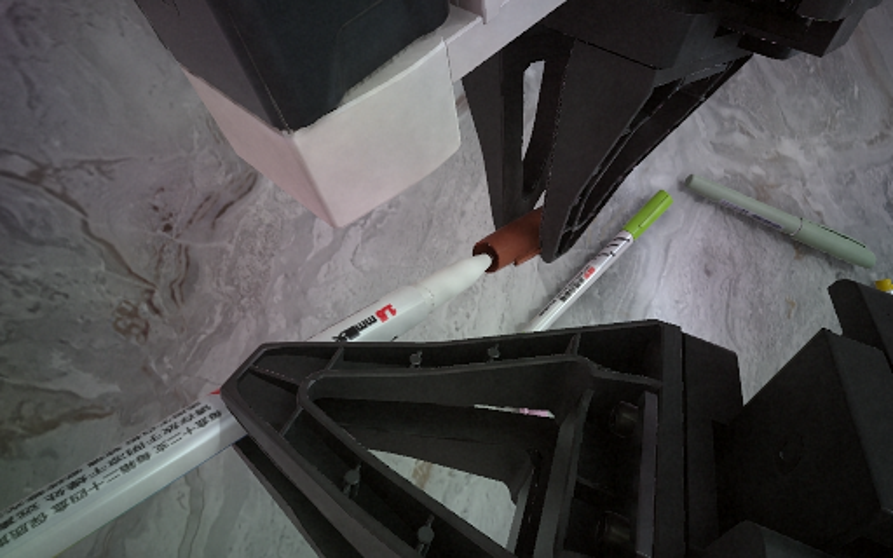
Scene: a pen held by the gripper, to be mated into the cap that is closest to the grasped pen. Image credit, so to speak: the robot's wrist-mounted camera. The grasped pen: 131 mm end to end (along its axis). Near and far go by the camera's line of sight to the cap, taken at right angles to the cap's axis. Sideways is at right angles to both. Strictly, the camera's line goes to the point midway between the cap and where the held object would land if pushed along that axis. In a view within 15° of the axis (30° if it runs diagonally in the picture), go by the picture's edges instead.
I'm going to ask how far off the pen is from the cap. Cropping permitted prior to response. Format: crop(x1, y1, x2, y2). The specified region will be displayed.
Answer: crop(410, 170, 590, 350)
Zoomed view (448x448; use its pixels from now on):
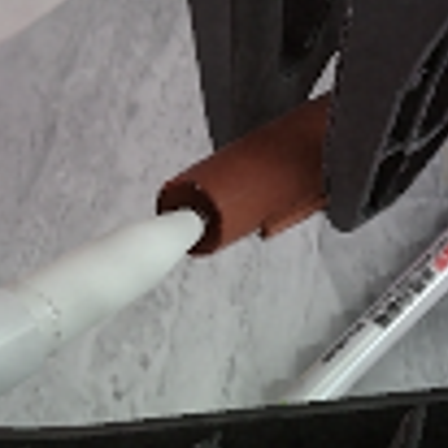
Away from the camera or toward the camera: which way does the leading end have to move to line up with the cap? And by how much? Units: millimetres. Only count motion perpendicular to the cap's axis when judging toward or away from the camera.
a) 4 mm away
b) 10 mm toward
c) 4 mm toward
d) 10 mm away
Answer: d
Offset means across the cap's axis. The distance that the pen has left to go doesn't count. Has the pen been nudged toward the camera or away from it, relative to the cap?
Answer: Toward it
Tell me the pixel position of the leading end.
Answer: x=203, y=216
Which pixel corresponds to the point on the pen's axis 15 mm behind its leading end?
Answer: x=118, y=267
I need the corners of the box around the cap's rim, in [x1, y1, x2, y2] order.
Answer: [158, 183, 219, 253]
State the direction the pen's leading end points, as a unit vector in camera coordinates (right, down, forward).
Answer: [0.66, -0.39, 0.64]
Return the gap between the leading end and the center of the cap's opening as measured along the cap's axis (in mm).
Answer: 7 mm
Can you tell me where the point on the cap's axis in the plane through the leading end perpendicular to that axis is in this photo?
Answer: x=150, y=240
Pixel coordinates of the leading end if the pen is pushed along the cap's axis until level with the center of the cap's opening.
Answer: x=242, y=194
